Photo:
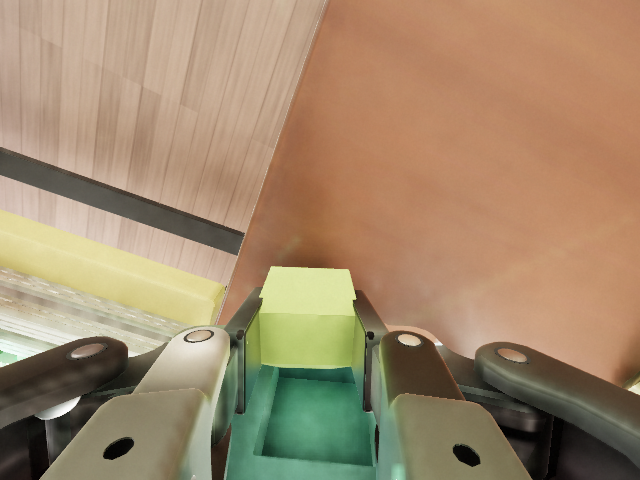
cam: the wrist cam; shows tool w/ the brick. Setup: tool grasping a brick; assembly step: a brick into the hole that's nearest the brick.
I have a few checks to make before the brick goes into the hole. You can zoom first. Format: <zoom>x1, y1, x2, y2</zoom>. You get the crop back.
<zoom>210, 180, 510, 480</zoom>
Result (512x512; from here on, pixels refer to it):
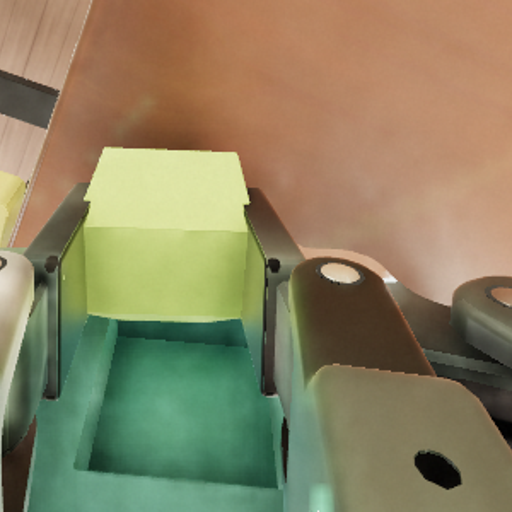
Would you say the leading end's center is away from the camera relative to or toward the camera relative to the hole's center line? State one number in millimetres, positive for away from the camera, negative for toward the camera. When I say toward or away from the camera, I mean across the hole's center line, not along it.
18
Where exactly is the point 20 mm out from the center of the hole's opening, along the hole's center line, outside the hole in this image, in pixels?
[195, 297]
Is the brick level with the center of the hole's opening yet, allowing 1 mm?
no
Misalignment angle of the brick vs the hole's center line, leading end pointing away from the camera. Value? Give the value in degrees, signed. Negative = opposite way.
-5
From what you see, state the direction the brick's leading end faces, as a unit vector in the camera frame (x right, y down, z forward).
[-0.05, 0.94, 0.33]
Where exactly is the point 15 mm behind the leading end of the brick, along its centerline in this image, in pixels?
[167, 219]
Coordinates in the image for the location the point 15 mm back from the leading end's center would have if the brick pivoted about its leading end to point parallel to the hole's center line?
[167, 222]
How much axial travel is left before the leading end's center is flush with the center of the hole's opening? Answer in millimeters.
6 mm
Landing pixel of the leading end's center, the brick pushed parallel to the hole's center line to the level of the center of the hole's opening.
[164, 297]
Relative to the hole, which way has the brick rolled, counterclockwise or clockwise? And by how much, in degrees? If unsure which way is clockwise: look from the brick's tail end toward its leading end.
3° counterclockwise
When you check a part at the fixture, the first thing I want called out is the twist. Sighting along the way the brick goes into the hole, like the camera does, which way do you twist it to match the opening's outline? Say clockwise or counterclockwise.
clockwise
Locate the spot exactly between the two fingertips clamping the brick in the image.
[169, 228]
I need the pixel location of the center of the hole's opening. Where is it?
[189, 373]
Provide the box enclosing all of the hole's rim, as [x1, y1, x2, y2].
[72, 293, 296, 490]
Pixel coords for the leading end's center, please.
[165, 276]
